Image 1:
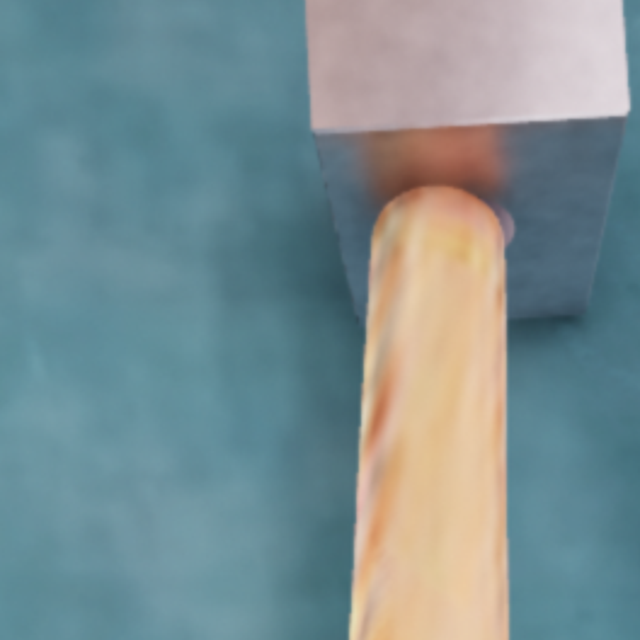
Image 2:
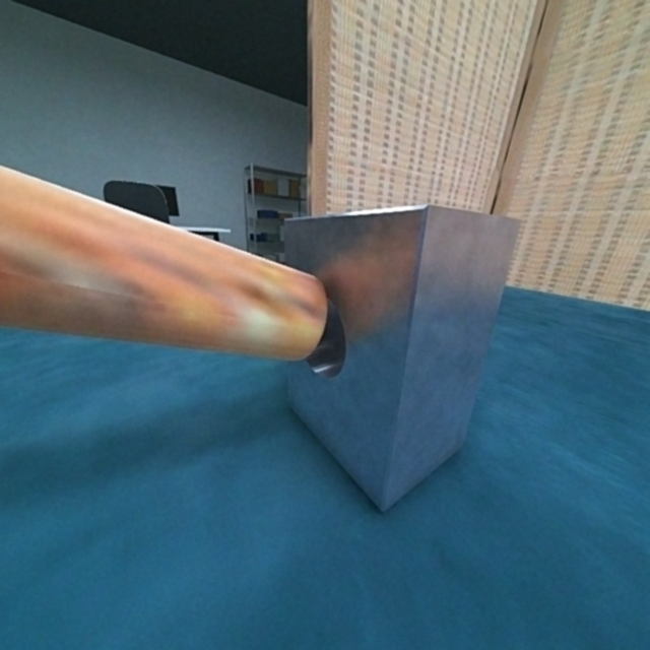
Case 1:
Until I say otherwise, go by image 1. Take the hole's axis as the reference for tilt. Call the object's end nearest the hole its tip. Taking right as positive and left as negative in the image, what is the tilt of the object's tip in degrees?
3°

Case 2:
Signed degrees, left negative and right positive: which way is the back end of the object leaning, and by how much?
-3°

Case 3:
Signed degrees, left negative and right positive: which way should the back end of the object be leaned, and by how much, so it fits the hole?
+3°

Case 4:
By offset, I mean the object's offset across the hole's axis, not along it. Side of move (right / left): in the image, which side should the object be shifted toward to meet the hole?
Right

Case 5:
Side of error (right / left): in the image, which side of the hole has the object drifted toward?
Left

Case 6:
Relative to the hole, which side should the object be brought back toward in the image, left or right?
Right

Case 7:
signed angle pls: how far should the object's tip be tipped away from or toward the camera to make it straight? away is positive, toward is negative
-20°

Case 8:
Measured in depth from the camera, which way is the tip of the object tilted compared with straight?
Away from the camera

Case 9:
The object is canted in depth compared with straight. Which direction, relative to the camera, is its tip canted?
Away from the camera

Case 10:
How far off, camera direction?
5.7 mm too close to the camera.

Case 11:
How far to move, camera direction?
5.7 mm away from the camera.

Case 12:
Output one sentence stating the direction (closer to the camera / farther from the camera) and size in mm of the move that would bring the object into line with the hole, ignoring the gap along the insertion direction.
Move it 5.7 mm farther from the camera.
